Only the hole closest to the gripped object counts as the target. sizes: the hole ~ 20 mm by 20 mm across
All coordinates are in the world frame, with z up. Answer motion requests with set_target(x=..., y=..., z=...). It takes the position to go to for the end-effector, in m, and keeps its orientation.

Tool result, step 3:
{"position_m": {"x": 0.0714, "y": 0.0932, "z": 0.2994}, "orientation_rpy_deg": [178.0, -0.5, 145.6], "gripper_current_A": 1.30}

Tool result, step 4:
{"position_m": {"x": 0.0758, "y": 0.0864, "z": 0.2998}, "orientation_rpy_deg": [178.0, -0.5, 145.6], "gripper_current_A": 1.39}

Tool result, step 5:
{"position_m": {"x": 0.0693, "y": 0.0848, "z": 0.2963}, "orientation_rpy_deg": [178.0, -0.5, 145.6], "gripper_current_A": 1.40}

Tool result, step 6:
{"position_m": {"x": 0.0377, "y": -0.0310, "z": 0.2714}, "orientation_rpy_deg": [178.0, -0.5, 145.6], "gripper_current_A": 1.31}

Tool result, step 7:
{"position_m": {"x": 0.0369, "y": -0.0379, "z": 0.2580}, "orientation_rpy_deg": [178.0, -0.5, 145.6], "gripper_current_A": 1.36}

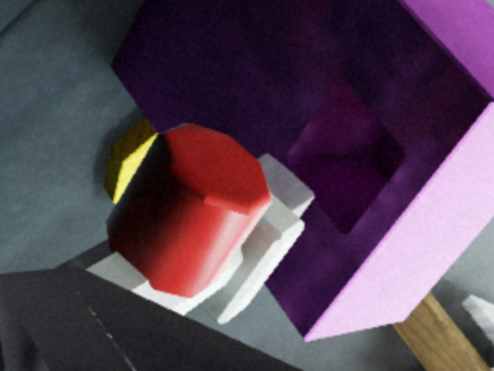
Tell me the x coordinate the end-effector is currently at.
0.0369 m

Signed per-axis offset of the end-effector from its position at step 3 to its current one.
{"x": -0.0345, "y": -0.1311, "z": -0.0414}
